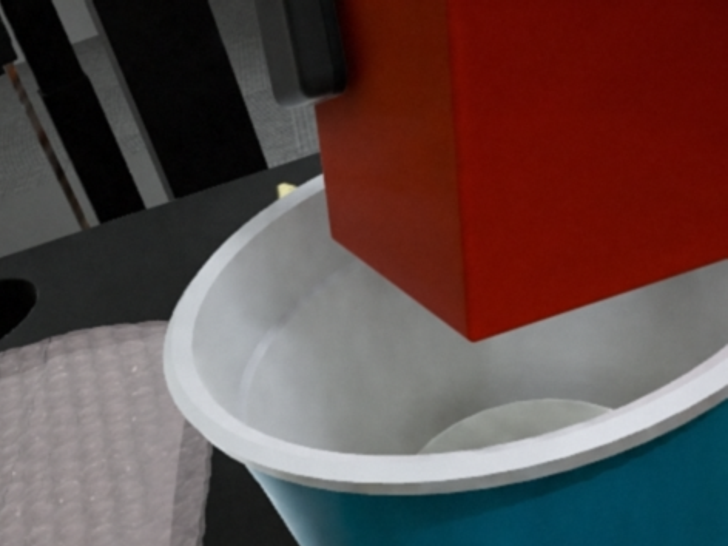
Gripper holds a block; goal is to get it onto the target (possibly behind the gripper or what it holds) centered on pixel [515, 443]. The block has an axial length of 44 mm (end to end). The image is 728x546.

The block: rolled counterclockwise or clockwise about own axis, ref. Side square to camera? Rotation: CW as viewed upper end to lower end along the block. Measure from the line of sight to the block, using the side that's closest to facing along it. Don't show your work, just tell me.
counterclockwise

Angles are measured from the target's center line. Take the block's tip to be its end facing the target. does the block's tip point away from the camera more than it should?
no

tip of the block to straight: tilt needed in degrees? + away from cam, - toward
+5°

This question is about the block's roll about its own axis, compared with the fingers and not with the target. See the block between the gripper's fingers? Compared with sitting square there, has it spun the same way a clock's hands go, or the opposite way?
It has spun the opposite way to a clock's hands, by 7°.

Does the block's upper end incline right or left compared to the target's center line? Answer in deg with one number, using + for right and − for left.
9

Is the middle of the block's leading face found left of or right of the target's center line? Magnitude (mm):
right, 8.6 mm

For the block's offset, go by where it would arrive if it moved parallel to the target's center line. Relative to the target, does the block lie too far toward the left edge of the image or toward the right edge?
It lies too far toward the right edge.

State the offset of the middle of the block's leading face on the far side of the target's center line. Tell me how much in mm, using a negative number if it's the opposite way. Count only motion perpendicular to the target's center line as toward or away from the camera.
-7.4

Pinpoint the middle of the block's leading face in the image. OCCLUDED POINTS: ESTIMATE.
(524, 245)

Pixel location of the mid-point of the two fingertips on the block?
(474, 70)

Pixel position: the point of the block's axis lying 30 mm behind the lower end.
(517, 41)

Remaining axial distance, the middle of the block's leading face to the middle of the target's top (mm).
42.9 mm

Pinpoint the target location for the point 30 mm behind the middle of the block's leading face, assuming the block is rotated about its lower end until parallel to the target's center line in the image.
(482, 55)

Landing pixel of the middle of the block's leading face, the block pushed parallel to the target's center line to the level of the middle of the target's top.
(572, 460)
